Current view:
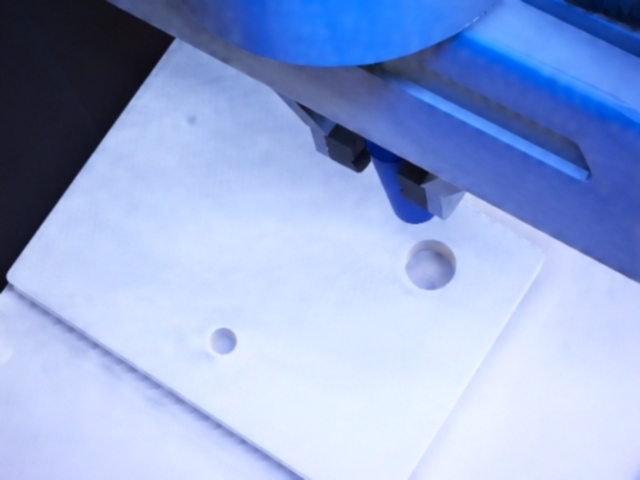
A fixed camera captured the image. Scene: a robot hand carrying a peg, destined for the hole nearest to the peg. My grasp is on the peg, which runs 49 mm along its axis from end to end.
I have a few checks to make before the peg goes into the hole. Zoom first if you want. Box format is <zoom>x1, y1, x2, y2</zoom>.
<zoom>300, 120, 510, 330</zoom>
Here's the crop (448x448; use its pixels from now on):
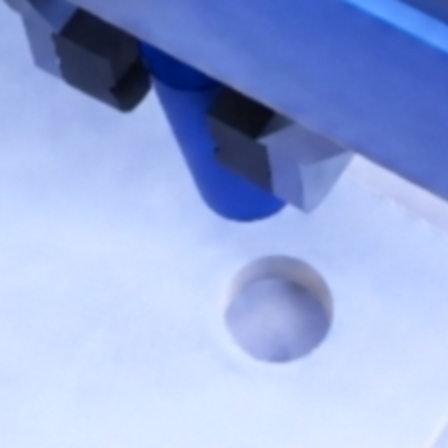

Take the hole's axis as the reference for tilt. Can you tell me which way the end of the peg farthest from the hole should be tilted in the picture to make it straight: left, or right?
Right

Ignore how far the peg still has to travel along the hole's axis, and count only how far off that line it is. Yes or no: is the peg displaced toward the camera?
No

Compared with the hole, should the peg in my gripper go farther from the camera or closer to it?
It should go closer to the camera.

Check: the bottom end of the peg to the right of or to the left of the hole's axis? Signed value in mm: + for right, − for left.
-5.1

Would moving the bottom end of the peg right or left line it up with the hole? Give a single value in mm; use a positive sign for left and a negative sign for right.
-5.1

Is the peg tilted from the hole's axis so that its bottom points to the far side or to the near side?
Near side

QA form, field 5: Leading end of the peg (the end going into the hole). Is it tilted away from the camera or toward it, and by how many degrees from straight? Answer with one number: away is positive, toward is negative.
-4.3°
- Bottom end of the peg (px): [249, 172]
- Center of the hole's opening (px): [277, 308]
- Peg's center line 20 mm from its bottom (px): [228, 120]
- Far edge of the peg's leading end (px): [251, 122]
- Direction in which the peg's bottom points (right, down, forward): [0.20, 0.34, 0.92]

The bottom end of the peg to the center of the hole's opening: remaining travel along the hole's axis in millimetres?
Unclear from nearly end-on: about 0 to 52 mm. A side view would help.
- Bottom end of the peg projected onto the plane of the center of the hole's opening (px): [247, 246]
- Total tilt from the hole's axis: 9.8°
